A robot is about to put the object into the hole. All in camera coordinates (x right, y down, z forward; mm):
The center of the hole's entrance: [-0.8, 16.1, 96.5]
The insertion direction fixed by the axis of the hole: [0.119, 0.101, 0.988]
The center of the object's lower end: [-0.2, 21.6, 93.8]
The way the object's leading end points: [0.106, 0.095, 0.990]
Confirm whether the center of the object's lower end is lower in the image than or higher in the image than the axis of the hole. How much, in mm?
Lower, 5.7 mm

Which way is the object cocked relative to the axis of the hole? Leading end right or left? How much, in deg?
Left, 1°

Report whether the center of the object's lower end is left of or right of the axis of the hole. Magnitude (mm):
Right, 0.8 mm

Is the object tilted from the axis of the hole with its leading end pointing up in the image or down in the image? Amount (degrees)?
0°
